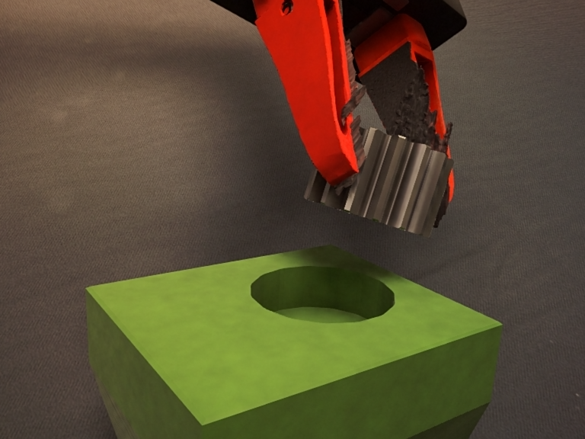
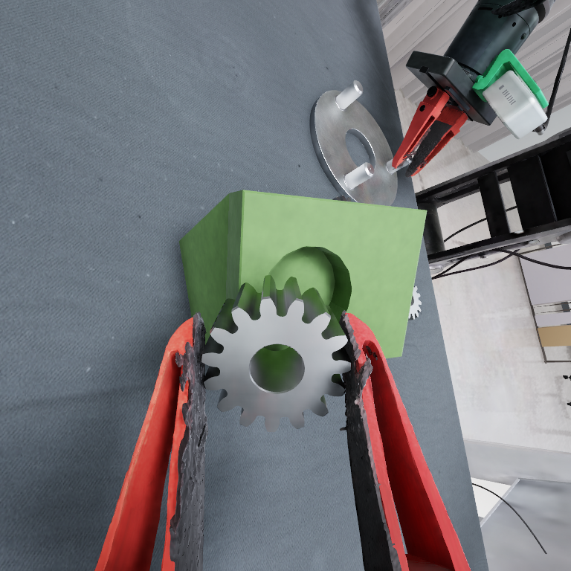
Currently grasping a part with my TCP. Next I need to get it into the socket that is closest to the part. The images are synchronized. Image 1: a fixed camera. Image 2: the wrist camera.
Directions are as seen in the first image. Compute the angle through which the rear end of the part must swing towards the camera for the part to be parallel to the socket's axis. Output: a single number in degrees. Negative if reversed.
+15

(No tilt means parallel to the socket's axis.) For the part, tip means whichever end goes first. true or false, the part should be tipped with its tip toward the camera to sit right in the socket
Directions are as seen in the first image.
false

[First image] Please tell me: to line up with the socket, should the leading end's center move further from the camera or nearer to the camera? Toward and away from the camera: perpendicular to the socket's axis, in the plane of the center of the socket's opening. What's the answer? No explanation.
Nearer

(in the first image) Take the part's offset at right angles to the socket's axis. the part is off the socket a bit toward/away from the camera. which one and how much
away, 20.1 mm

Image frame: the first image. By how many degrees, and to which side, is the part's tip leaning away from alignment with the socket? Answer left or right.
13 degrees, left

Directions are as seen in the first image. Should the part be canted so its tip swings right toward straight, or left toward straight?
Right
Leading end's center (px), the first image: (365, 218)
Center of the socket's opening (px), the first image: (322, 291)
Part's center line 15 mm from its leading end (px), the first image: (379, 173)
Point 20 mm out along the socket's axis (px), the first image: (326, 228)
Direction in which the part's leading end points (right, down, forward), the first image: [-0.30, 0.95, 0.04]
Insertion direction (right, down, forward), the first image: [-0.05, 0.96, 0.27]
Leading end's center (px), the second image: (276, 331)
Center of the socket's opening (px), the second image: (309, 296)
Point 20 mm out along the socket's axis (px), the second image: (332, 309)
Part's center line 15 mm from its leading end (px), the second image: (276, 351)
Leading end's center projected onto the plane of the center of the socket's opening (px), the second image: (260, 315)
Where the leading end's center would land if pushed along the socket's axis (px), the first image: (361, 271)

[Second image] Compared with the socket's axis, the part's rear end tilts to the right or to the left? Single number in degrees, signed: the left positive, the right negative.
+20

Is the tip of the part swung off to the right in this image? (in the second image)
Yes.

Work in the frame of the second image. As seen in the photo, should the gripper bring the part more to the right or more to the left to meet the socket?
It should bring it more to the right.

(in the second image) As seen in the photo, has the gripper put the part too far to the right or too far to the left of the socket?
It has put it too far to the left.
